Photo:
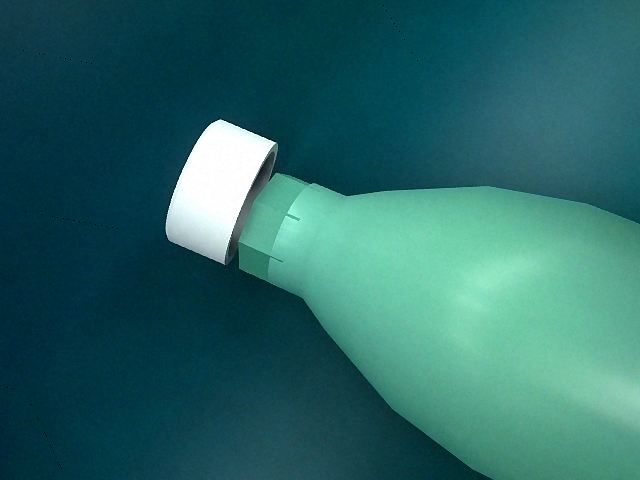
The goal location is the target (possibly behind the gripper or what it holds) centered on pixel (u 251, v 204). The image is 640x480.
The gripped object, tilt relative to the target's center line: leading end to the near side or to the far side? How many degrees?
Far side, 13°

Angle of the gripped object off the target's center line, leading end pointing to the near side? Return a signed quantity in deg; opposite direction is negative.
-13

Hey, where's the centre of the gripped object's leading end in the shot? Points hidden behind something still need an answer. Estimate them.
(264, 221)

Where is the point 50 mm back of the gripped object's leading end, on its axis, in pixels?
(467, 309)

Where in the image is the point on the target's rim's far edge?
(257, 206)

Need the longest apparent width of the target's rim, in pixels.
115 px

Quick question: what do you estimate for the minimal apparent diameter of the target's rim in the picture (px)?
13 px

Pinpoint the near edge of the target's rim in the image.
(245, 200)

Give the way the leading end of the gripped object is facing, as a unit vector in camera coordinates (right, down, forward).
[-0.89, -0.38, 0.25]

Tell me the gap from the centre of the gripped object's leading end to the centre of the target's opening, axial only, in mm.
4 mm

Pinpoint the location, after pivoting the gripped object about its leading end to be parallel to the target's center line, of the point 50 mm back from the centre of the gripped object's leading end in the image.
(465, 306)

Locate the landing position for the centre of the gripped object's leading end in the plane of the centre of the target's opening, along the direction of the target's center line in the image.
(247, 214)
